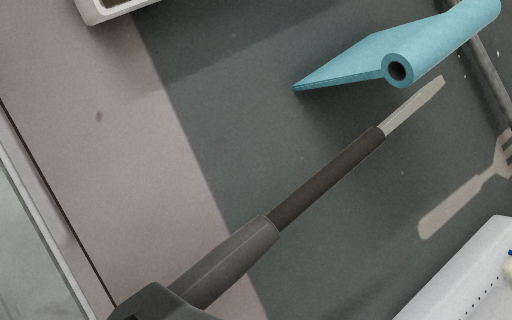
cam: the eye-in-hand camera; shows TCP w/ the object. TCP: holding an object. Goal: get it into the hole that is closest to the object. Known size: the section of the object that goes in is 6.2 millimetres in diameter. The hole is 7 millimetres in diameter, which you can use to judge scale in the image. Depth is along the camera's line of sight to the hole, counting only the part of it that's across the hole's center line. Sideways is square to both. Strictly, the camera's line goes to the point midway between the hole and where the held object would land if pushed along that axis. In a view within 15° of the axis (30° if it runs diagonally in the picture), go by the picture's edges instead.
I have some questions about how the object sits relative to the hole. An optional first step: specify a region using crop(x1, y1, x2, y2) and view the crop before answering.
crop(322, 10, 512, 200)
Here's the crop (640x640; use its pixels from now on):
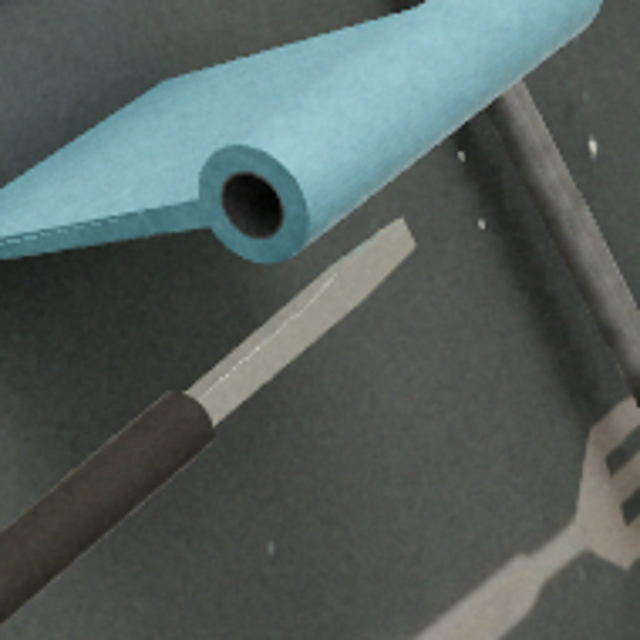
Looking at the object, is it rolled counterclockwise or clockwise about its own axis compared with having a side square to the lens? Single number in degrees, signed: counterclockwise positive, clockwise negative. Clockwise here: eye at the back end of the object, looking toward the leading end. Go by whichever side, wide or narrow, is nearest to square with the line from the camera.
-26
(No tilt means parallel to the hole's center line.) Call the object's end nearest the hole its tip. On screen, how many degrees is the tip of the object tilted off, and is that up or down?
2°, up
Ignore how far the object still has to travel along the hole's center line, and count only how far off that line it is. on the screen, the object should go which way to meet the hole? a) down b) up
b
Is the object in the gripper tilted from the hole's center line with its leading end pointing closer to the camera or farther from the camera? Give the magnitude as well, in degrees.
15 degrees closer
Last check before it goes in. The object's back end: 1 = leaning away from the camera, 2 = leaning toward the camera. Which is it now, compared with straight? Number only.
1
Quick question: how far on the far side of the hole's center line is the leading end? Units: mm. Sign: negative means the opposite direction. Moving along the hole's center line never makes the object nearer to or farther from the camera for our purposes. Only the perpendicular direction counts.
-13.8
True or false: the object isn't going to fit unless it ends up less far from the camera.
False
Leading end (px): (407, 231)
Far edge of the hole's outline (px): (232, 221)
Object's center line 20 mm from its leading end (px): (258, 358)
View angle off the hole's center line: 45 degrees
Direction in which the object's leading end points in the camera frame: [0.76, -0.62, 0.20]
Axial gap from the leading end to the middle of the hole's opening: 0.8 mm
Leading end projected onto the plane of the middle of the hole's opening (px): (412, 227)
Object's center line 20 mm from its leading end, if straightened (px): (283, 333)
